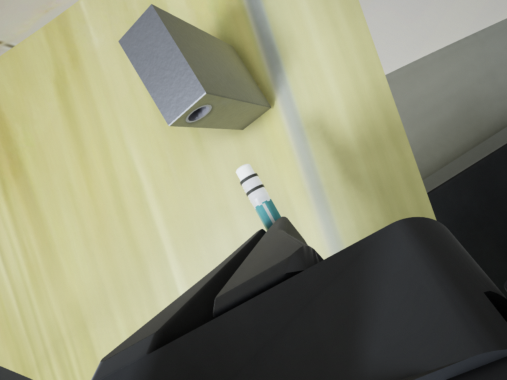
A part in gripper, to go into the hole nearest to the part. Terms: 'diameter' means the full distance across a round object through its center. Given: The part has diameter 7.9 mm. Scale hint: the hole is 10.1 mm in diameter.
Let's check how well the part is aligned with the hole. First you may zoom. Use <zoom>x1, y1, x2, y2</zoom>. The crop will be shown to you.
<zoom>140, 80, 320, 260</zoom>
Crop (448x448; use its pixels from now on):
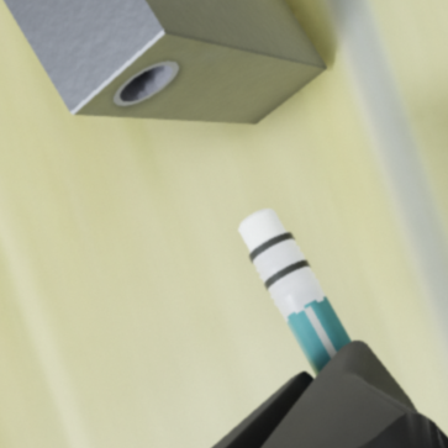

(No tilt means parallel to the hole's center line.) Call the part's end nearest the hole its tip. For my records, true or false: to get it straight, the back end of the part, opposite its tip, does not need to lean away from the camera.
False

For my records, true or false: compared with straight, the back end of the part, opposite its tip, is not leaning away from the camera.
True

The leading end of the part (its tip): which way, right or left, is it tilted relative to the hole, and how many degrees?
Right, 2°

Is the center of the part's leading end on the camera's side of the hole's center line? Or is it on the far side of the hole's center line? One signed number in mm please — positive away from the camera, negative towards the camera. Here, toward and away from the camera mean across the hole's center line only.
-3.8

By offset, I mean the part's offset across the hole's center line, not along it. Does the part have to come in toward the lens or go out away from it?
out

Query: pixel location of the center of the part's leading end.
(254, 217)

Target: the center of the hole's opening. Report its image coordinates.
(146, 83)

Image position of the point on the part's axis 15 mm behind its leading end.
(299, 297)

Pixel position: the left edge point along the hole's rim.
(120, 99)

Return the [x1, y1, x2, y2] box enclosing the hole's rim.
[119, 65, 172, 101]

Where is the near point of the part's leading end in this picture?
(252, 212)

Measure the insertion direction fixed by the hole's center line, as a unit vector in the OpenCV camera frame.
[-0.52, -0.85, 0.11]

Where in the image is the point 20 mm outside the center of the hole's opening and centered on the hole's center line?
(206, 183)

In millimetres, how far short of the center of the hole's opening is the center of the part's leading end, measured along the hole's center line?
29.9 mm

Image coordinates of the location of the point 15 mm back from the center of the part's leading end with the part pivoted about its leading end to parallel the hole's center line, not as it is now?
(303, 296)

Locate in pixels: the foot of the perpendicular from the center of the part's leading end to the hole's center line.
(237, 232)

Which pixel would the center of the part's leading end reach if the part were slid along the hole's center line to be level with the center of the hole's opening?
(161, 65)
